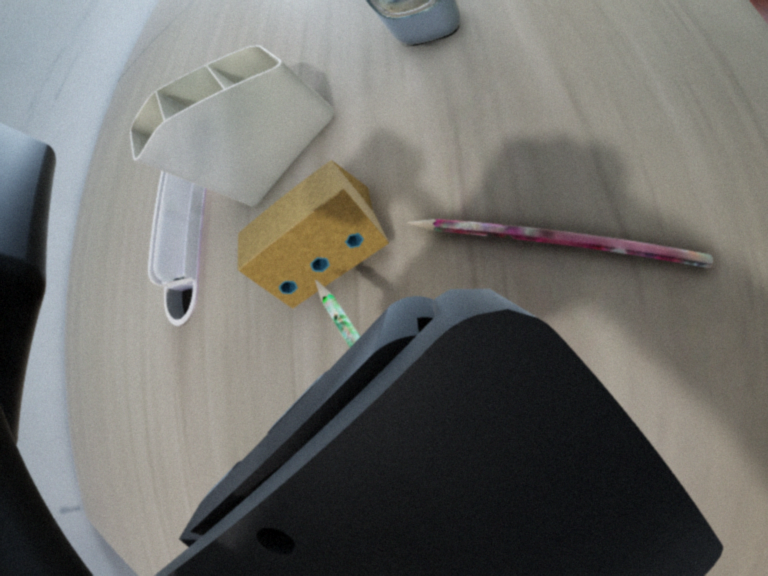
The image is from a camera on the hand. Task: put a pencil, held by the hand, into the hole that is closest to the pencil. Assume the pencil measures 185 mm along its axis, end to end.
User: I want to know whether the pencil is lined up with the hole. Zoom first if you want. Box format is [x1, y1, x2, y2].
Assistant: [260, 220, 370, 330]
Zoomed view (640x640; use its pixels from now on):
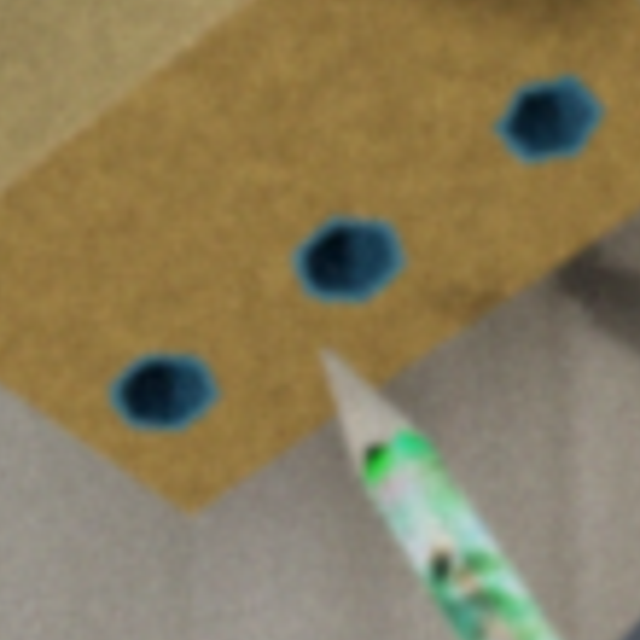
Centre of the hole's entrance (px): (349, 260)
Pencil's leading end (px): (326, 351)
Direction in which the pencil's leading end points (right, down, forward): [-0.48, -0.56, 0.68]
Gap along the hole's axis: 14 mm
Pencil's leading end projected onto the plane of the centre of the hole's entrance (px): (303, 253)
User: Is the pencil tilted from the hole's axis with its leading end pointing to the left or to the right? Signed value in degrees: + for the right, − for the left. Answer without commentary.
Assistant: -11.6
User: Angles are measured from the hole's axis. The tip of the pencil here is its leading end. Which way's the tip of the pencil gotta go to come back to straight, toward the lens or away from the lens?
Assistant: Toward
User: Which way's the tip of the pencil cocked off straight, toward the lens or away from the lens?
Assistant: Away
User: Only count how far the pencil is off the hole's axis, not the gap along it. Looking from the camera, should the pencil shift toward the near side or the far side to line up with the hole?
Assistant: Far side
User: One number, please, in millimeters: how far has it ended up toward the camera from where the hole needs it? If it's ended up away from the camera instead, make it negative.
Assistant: +2 mm
